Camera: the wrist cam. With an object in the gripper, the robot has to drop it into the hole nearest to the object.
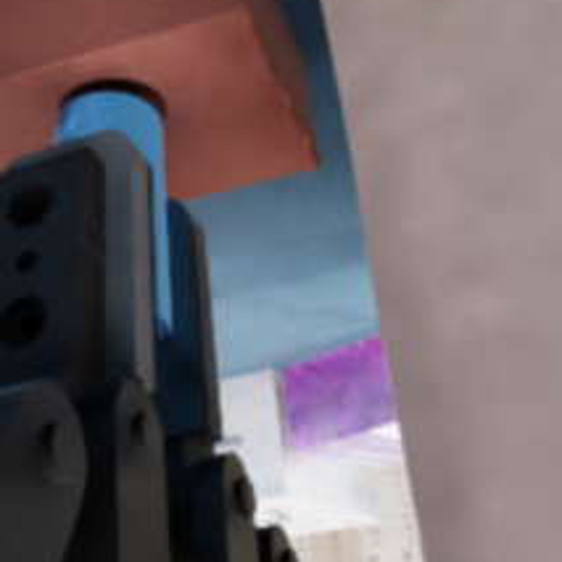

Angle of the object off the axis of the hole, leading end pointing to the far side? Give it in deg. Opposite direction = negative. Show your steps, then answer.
If it were straight, the object would be seen about 56° from end-on
It's seen about 51° from end-on
Its back end leans 56 - 51 = 5° to the near side, so its leading end points to the far side
Answer: 5

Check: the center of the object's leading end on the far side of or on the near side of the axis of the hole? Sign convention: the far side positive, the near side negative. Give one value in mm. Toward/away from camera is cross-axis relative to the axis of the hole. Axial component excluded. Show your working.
Leading end at (108, 124), hole at (113, 111)
Gap along the axis ≈ 3.6 mm
Pushed straight in, it lands at (108, 106)
Its miss has a component of 4.8 px to the near side
Scale that way ≈ 3.41 px/mm
Offset = 4.8 / 3.41 = 1.4 mm
Answer: -1.4

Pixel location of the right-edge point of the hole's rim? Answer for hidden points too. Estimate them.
(167, 110)

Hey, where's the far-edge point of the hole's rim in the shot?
(113, 141)

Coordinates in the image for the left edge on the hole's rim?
(57, 112)

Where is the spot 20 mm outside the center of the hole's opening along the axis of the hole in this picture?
(116, 217)

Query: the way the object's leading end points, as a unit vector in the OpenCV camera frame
[-0.07, -0.80, 0.60]
